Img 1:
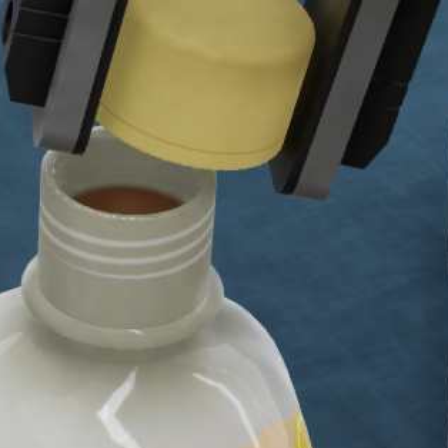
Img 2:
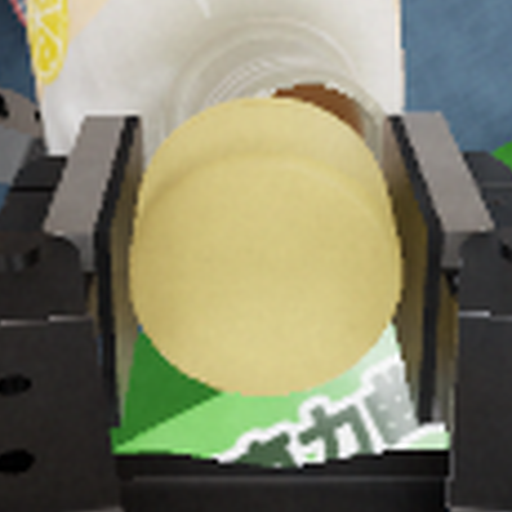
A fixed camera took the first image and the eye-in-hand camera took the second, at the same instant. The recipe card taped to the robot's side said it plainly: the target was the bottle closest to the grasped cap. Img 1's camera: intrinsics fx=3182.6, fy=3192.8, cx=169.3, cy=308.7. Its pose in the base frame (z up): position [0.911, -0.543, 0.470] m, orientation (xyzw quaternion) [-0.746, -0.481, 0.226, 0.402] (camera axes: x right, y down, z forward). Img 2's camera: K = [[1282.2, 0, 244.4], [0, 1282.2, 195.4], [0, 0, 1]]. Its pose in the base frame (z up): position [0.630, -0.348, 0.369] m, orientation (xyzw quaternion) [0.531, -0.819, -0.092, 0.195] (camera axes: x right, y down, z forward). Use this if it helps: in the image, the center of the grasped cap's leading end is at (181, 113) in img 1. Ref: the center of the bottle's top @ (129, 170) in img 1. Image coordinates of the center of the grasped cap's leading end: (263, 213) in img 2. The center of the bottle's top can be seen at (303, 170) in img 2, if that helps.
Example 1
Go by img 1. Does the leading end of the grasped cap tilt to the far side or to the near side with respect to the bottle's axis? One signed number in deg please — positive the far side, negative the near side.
-3.3
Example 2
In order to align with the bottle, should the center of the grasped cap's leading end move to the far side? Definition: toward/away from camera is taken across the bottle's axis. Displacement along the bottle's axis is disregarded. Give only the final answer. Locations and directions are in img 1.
No
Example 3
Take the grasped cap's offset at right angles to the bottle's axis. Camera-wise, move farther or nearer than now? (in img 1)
Nearer
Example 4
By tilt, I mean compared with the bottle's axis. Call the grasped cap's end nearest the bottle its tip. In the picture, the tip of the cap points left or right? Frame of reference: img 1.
left
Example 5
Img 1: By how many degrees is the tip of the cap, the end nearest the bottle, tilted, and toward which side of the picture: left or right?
12.4° to the left
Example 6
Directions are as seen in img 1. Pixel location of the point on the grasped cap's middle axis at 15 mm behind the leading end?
(209, 24)
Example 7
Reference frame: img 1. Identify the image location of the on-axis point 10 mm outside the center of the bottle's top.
(132, 112)
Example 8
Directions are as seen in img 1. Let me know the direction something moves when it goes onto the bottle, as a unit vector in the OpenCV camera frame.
[-0.05, 0.82, 0.57]
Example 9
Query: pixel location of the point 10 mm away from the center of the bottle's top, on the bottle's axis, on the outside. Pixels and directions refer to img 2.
(324, 197)
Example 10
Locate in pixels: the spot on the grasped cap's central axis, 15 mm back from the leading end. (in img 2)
(265, 268)
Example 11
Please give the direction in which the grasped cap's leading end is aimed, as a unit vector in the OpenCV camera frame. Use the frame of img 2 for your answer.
[0.00, -0.40, 0.92]
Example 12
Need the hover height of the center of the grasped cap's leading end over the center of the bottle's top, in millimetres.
8.5 mm
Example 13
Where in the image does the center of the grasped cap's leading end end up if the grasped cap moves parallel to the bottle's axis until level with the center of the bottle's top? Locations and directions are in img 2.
(247, 189)
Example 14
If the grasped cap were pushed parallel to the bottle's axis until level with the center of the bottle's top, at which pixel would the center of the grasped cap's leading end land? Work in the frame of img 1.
(178, 163)
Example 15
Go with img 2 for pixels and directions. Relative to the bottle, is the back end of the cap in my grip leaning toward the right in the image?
No
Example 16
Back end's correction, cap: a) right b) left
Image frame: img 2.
a
